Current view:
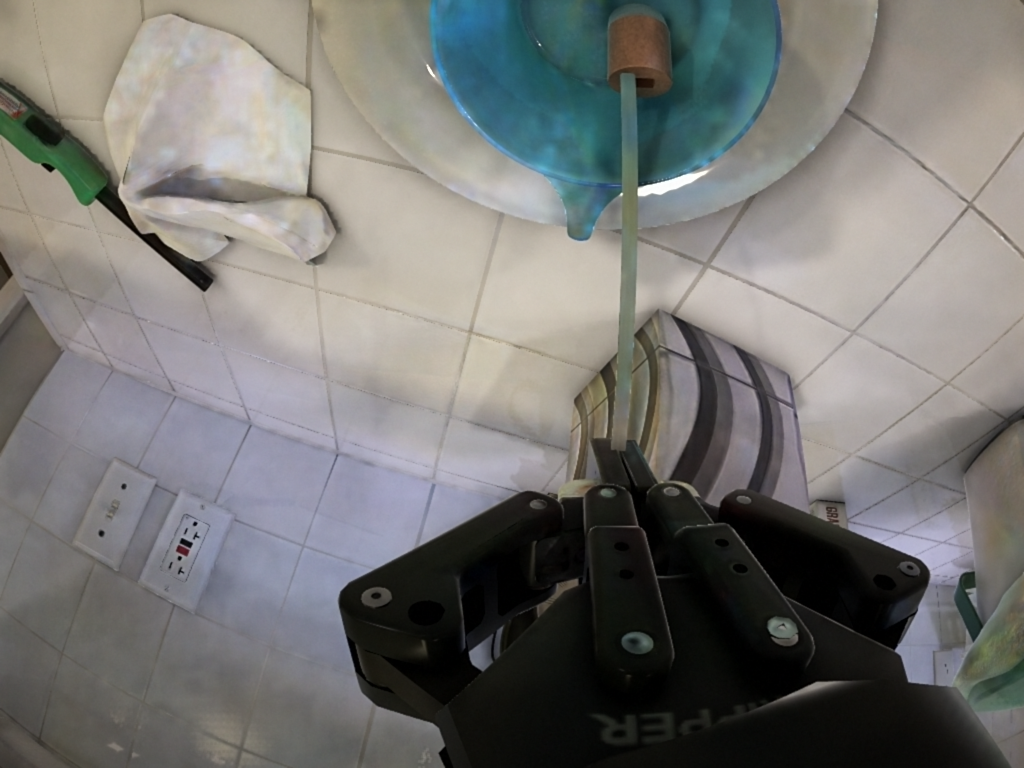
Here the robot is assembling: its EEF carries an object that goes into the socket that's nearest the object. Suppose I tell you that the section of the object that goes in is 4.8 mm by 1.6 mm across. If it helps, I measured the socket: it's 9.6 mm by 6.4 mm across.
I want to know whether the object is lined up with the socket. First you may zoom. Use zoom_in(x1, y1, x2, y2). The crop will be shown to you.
zoom_in(570, 10, 710, 150)
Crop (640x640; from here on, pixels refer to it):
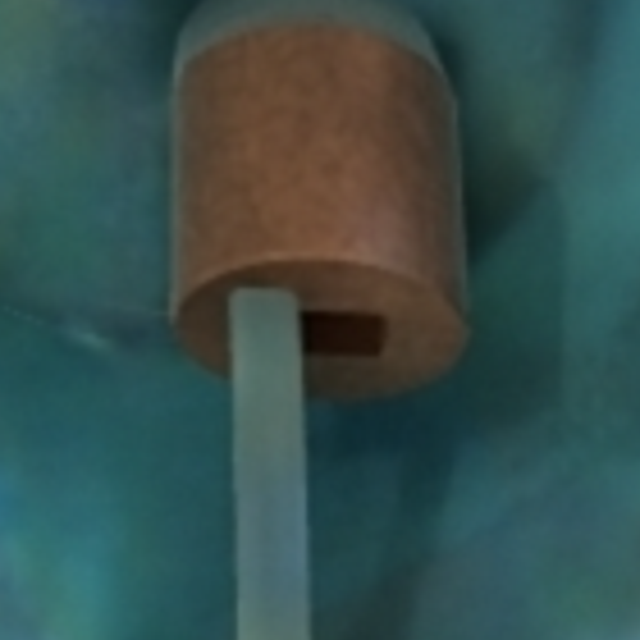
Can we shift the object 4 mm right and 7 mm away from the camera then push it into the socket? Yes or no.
No. Swing the object's rear end 7 deg toward the camera, pivoting on its leading end. Turn it 6 deg counterclockwise, as seen from its rear end. Then make that move, and slide it straight in.
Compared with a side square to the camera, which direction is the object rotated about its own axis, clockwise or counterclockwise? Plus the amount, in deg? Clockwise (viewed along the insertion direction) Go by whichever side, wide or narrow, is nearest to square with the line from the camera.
Hard to tell from this view: somewhere between 32 deg clockwise and 1 deg clockwise. A closer look or another angle would help.
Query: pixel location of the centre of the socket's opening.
(320, 333)
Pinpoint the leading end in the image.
(264, 292)
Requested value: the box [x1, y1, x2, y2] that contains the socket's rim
[251, 308, 388, 357]
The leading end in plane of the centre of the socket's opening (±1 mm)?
yes
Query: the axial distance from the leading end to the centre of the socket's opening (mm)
1 mm
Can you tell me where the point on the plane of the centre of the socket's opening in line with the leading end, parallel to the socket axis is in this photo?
(263, 284)
